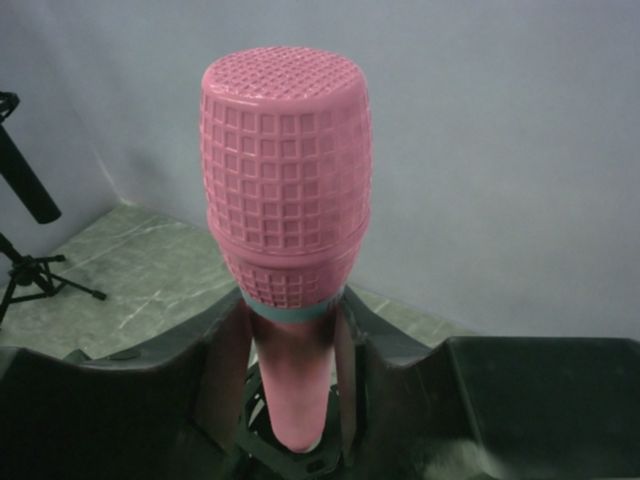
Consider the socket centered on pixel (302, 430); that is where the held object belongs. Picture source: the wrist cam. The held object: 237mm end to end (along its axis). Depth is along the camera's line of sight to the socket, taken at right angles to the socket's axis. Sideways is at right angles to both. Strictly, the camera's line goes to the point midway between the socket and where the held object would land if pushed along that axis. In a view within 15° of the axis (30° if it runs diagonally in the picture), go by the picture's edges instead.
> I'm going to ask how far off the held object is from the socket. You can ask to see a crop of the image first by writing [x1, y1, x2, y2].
[240, 350, 360, 470]
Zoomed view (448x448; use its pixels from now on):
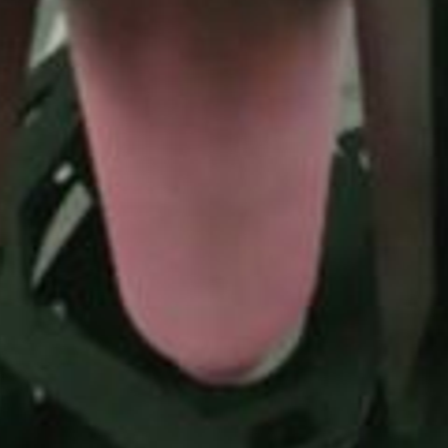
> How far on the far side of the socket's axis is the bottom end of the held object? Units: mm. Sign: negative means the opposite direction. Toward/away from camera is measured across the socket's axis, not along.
-12.3
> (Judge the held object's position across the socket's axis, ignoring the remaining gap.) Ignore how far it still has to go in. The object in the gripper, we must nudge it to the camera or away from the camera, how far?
Away from the camera, 12.3 mm.
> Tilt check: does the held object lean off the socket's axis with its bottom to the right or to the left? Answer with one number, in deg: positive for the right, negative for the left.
-7
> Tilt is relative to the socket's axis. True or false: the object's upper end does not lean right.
false
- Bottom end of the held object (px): [221, 335]
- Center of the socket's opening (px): [234, 301]
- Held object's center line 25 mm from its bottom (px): [219, 285]
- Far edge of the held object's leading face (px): [202, 290]
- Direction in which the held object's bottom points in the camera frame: [-0.03, 0.72, 0.69]
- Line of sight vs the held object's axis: 17°
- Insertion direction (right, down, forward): [0.11, 0.71, 0.69]
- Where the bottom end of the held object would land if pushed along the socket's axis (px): [239, 375]
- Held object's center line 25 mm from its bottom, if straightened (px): [198, 287]
